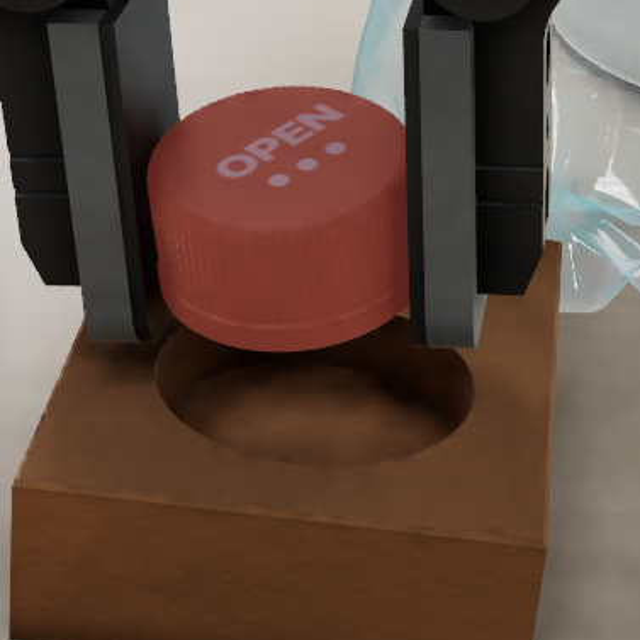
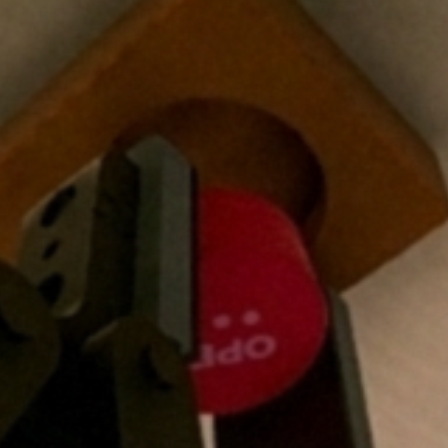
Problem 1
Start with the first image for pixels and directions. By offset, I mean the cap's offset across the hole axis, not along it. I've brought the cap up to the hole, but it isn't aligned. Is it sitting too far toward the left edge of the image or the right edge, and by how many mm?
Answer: The left edge, 3.4 mm

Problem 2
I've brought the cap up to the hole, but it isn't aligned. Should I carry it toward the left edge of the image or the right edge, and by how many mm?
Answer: The right edge, 3.4 mm

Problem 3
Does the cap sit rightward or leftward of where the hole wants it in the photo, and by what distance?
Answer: Leftward, 3.4 mm

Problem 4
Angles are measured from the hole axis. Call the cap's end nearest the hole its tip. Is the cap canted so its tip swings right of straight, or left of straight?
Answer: Right

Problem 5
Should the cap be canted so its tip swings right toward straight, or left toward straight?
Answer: Left

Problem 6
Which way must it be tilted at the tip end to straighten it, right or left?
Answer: left

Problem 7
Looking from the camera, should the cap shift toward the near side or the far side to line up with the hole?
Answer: Near side

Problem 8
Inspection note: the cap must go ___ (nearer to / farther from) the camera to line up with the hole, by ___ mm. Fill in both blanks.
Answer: Nearer to, 4.0 mm

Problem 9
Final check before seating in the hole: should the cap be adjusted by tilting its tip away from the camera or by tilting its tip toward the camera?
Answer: It should be adjusted by tilting its tip 9° toward the camera.

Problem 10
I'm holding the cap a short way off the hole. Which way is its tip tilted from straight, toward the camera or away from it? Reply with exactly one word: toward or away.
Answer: away
